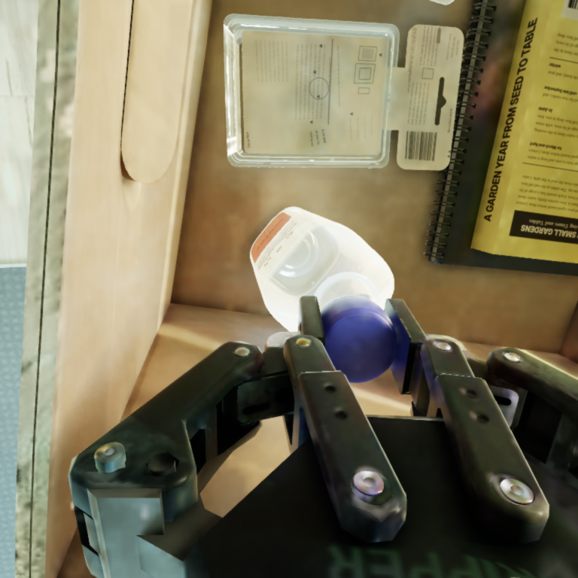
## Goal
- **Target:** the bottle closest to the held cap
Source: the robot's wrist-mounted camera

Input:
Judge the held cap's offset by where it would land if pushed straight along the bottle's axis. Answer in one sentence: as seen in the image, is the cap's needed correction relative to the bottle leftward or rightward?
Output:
Its needed correction is rightward.
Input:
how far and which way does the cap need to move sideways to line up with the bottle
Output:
6.3 mm right
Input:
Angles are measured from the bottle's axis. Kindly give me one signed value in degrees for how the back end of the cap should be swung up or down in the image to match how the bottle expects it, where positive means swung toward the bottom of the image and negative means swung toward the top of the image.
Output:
+3°
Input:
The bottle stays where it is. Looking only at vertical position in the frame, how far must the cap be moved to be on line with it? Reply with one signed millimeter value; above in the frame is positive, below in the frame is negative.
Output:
+1.0 mm
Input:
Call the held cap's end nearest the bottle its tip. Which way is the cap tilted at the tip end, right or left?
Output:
Right
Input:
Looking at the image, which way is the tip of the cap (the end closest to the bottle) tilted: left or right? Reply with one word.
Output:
right
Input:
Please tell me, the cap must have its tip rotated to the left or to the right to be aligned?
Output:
To the left.
